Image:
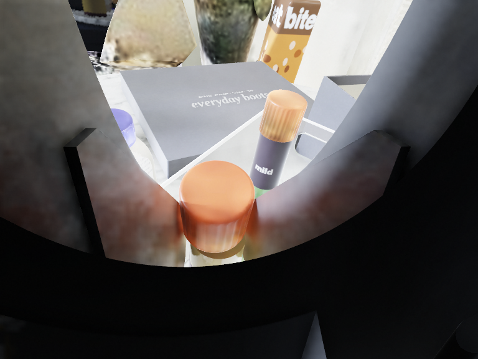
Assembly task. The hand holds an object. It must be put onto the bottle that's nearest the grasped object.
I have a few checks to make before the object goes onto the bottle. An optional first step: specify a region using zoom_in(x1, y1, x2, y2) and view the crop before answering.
zoom_in(170, 150, 310, 290)
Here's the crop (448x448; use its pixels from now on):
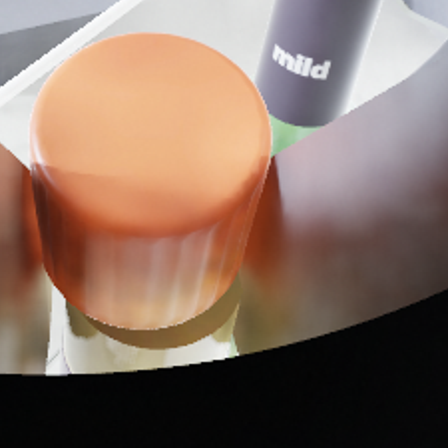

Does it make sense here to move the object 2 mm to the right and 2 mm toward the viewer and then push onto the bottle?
No. Swing the object's upper end 10° away from the viewer, pivoting on its lower end. Then make that move, and guide it straight on.

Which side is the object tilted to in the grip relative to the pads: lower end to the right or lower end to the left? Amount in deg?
left, 1°

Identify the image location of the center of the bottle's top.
(156, 269)

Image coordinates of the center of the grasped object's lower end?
(143, 230)

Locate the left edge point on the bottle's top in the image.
(67, 258)

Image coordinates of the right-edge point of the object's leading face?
(246, 242)

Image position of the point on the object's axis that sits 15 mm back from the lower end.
(150, 159)

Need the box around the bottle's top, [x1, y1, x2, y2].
[68, 199, 244, 348]

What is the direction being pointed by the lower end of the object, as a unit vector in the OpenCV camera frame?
[-0.11, 0.59, 0.80]

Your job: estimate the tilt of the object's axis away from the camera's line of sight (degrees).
28°

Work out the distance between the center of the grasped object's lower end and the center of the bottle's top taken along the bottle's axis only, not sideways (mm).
4 mm
